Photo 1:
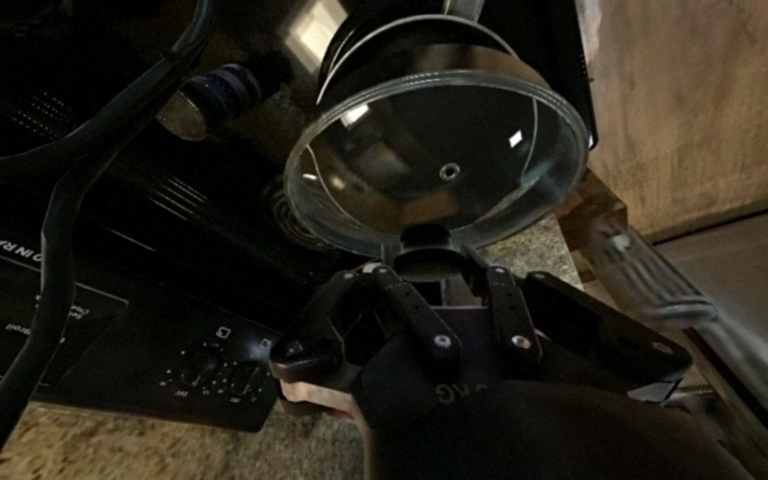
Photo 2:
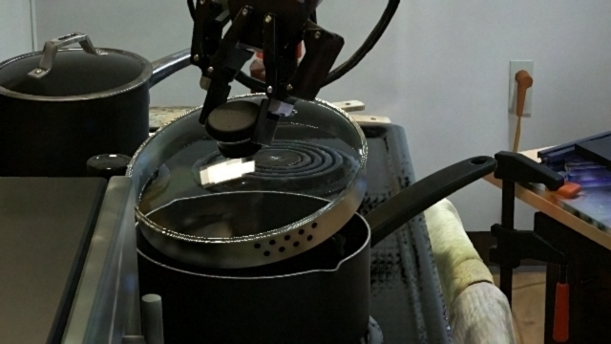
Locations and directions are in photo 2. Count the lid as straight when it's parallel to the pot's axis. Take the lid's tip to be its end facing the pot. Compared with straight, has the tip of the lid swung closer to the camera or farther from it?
farther
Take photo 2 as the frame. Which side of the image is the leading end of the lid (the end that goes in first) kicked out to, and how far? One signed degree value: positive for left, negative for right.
-9°
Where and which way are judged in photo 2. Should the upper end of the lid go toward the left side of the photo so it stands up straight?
No
